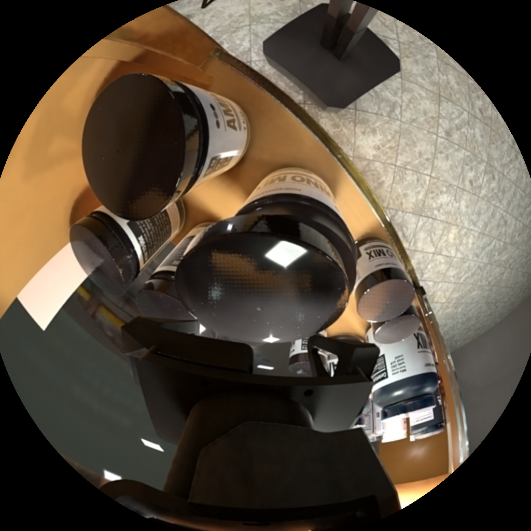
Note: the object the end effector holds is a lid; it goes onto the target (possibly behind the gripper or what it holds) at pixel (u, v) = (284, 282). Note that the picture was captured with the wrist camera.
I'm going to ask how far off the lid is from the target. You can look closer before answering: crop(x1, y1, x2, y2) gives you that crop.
crop(140, 120, 410, 390)
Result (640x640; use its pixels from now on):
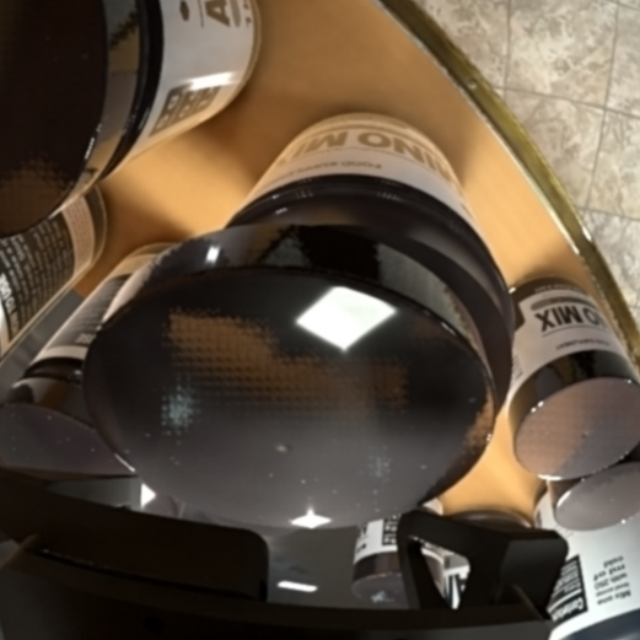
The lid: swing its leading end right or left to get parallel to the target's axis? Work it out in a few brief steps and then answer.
Leading end at [288, 396]
10 mm back along its center line: [286, 421]
If it were straight, that would be at [283, 419]
The difference has a component of 3.4 px right
At about 3.29 px/mm, that's 3.4 / 3.29 = 1.0 mm
Its back end leans asin(1.0 / 10) = 6° that way, so its leading end points left
So: right
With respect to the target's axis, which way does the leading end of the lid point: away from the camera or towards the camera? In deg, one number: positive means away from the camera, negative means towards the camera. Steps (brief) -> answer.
If it were straight, the lid would be seen about 46° from end-on
It's seen about 51° from end-on
Its back end leans 51 - 46 = 5° away from the camera, so its leading end points towards the camera
So: -5
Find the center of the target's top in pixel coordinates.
[341, 384]
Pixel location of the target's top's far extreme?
[317, 480]
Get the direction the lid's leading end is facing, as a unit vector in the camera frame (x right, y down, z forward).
[0.07, -0.69, 0.72]
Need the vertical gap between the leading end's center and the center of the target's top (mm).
10.2
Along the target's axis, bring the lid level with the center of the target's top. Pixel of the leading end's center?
[294, 375]
